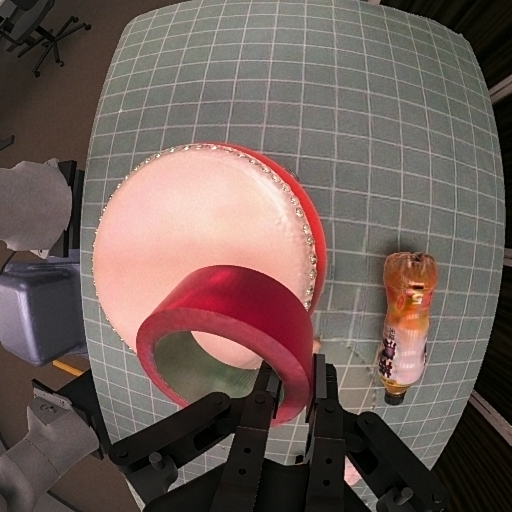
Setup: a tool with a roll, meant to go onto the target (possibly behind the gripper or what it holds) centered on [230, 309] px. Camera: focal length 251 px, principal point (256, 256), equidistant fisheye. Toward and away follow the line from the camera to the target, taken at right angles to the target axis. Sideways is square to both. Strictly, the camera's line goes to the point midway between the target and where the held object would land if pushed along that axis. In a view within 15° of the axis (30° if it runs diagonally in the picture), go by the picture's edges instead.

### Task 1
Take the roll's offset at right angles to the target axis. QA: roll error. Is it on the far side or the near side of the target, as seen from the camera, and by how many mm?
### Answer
Far side, 2.4 mm

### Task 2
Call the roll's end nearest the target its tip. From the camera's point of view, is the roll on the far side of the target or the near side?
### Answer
The far side

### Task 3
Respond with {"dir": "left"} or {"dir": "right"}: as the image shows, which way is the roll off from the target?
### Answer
{"dir": "right"}

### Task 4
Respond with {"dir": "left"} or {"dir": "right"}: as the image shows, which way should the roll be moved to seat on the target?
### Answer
{"dir": "left"}

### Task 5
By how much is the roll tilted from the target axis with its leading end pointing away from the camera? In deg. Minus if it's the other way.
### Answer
-20

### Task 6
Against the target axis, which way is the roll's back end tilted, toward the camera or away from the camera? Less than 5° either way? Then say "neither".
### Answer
away
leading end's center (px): (237, 331)
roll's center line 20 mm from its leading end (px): (228, 351)
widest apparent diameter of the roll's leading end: 148 px
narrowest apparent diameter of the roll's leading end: 107 px
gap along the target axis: 24.3 mm
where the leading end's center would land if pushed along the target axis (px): (243, 320)
